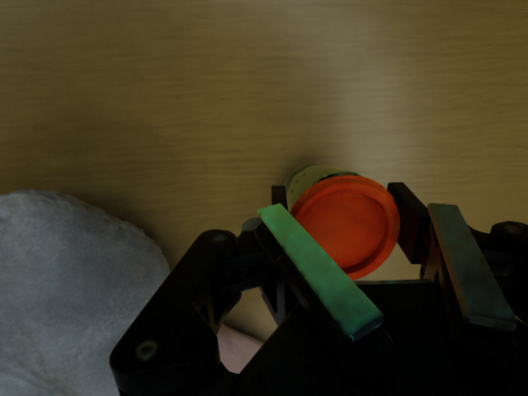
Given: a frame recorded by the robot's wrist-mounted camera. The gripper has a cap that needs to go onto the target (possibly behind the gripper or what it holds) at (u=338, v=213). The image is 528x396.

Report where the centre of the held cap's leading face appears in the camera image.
(341, 228)

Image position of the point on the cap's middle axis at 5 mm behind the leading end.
(344, 233)

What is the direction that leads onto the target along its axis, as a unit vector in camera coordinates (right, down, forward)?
[-0.11, -0.25, 0.96]

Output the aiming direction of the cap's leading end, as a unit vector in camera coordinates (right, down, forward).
[-0.02, -0.37, 0.93]

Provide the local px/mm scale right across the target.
1.8

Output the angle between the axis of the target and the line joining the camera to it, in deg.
25

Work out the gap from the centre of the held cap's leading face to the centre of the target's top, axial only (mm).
23

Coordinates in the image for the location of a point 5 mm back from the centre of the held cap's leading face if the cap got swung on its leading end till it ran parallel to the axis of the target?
(345, 232)

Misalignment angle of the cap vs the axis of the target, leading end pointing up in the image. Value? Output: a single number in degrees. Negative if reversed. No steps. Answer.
7

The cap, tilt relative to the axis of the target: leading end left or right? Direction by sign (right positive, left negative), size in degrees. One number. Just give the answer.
5

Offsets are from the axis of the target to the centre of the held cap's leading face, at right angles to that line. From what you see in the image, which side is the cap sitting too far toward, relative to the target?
The left

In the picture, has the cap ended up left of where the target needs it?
Yes

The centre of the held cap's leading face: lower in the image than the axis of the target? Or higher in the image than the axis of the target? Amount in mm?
0 mm

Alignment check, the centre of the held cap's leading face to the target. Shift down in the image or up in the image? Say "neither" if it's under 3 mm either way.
neither

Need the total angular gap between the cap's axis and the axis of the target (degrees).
9

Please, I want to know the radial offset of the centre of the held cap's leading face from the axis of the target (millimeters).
6
